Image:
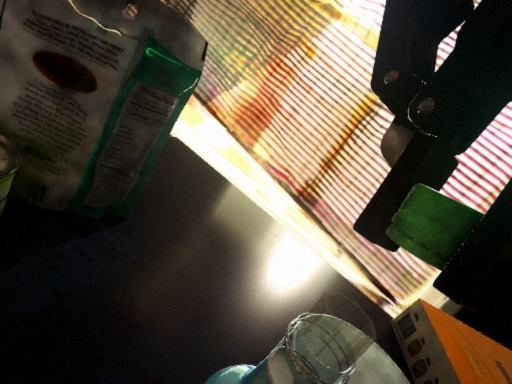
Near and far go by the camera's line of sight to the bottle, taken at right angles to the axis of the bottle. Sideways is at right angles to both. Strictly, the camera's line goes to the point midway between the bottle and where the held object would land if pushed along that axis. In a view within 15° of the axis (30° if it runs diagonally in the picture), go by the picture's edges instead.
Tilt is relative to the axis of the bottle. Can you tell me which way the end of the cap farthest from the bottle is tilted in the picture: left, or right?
Left
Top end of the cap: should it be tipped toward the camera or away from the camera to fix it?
toward
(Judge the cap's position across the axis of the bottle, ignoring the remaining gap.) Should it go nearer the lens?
Yes
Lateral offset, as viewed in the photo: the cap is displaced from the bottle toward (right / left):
Right
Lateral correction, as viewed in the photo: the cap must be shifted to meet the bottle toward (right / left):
Left
